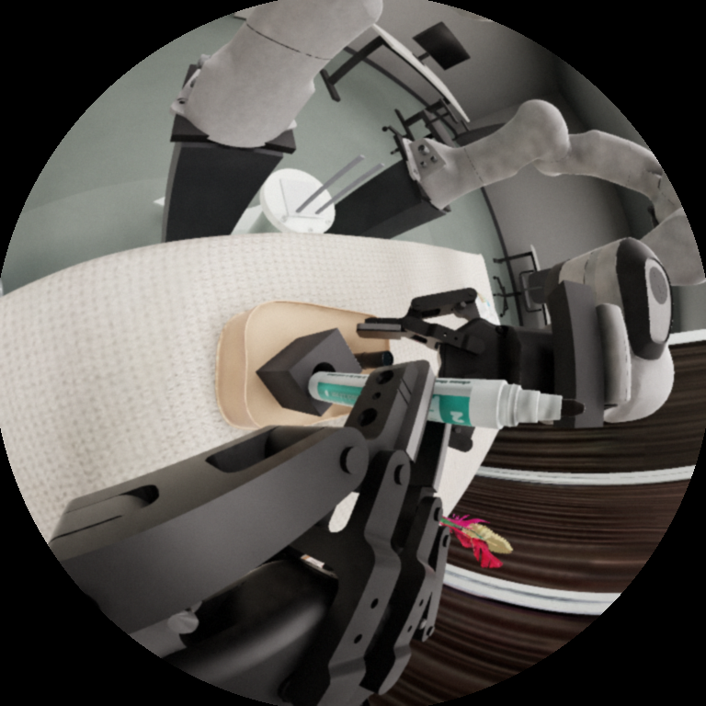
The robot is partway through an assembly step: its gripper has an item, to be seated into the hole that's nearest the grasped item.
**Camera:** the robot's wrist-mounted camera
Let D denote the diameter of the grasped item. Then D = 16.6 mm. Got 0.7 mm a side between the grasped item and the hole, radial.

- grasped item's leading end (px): (320, 385)
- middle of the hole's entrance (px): (324, 377)
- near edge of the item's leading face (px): (308, 385)
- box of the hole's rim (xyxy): [311, 362, 336, 392]
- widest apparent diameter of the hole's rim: 30 px
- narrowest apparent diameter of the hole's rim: 25 px
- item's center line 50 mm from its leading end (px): (384, 394)
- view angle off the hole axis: 35 degrees
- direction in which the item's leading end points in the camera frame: [-0.66, 0.03, 0.75]
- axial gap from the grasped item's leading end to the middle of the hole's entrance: 0.8 mm
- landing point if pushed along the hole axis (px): (319, 385)
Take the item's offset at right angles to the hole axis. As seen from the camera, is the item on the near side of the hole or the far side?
near
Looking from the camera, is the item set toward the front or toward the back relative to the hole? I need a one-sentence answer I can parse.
It is set toward the front.
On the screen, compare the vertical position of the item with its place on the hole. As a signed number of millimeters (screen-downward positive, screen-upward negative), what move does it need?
-5.1 mm
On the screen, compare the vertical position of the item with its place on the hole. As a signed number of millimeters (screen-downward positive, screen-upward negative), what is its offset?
+5.1 mm
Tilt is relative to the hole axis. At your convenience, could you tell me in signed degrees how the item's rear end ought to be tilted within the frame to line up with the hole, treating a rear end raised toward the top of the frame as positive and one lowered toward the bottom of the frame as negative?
+3°
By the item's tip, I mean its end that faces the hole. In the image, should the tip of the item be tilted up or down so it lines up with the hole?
down
